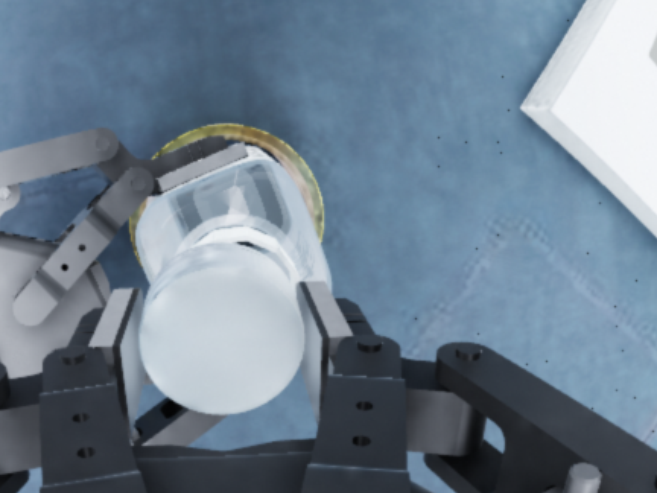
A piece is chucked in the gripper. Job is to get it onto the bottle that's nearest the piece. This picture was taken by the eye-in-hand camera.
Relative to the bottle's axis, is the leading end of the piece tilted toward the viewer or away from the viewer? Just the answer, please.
toward
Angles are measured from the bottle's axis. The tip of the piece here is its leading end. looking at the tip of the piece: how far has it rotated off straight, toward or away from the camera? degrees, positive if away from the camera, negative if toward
-5°
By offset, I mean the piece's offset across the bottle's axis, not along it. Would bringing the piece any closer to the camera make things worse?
No
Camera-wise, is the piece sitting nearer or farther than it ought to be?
farther
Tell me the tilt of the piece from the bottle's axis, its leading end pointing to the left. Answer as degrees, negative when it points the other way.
0
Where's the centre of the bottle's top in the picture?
[238, 299]
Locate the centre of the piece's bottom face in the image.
[221, 316]
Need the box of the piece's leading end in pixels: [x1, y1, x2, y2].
[144, 242, 297, 383]
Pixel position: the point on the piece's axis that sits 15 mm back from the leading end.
[221, 340]
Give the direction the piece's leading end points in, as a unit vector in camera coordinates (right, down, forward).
[-0.04, -0.33, 0.94]
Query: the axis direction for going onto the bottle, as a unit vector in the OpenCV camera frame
[-0.03, -0.25, 0.97]
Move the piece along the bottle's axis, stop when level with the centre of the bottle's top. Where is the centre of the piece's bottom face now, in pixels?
[221, 312]
